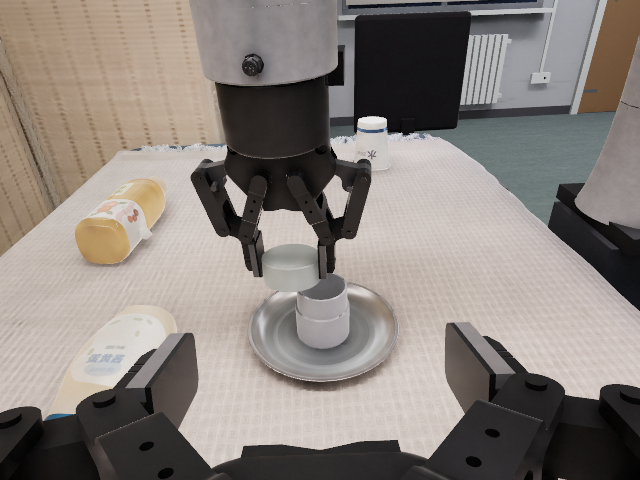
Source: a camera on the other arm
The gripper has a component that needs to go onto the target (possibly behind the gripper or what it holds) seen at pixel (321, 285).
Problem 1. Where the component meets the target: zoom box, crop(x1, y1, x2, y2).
crop(190, 170, 370, 350)
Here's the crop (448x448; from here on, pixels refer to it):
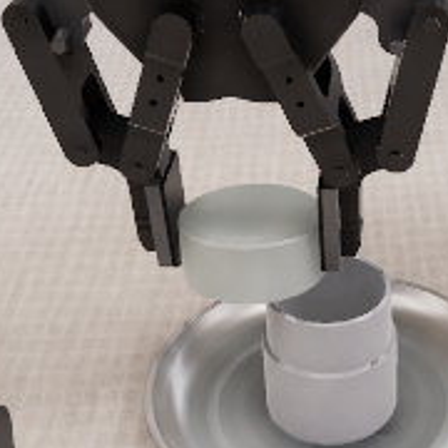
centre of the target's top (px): x=327, y=287
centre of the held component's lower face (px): x=254, y=268
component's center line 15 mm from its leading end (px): x=252, y=230
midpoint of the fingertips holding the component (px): x=253, y=246
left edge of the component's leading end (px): x=182, y=271
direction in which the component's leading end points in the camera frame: [0.02, 0.92, 0.40]
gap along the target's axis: 4.0 mm
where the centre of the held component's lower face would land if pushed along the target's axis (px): x=255, y=277

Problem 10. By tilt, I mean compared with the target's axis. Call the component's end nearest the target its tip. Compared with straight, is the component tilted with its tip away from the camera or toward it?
It's tilted with its tip toward the camera.

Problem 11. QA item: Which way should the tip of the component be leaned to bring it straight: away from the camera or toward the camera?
The tip should be leaned 6.3° away from the camera.

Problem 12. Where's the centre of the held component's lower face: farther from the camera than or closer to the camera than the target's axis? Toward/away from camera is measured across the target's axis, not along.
farther

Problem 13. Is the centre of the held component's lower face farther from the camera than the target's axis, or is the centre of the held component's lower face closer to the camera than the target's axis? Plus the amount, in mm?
8.6 mm farther
